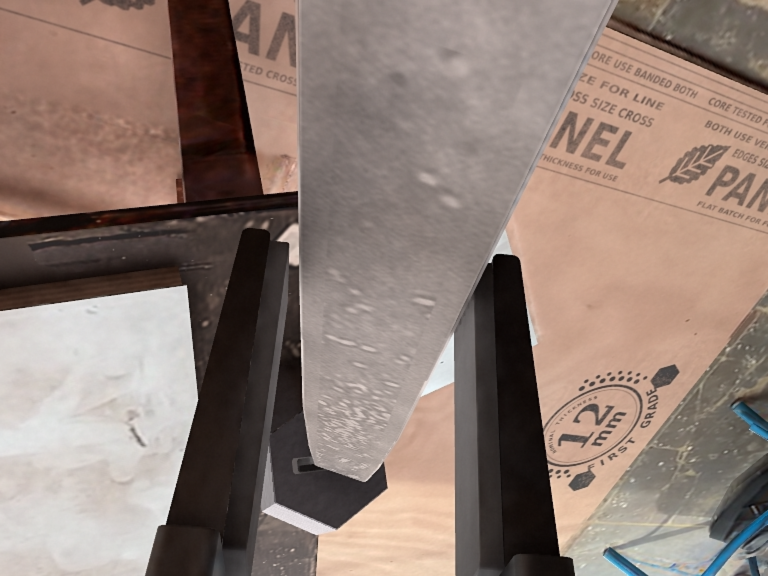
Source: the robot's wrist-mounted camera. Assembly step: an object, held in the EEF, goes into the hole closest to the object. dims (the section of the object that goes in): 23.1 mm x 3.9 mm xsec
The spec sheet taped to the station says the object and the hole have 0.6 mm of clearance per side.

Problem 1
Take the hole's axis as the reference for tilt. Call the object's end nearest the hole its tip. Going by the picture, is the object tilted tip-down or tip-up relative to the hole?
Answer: tip-down
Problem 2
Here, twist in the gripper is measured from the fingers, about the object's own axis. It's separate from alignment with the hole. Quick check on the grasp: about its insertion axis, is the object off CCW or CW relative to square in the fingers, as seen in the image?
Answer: CW
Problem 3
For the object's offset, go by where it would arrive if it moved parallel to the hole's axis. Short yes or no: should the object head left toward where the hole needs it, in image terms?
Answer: No
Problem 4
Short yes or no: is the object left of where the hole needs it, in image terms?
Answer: Yes
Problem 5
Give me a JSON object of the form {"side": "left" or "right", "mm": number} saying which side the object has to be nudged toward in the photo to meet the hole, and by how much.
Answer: {"side": "right", "mm": 1.1}
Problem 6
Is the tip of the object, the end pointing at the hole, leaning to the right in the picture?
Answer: Yes
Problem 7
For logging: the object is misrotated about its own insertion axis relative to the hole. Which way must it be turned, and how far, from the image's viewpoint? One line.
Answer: counterclockwise 27 degrees
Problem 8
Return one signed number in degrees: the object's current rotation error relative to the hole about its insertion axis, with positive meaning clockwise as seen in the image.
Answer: 27
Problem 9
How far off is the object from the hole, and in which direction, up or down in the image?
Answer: 6.4 mm down
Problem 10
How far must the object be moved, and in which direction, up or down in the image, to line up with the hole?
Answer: 6.4 mm up
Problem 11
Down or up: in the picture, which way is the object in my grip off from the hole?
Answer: down
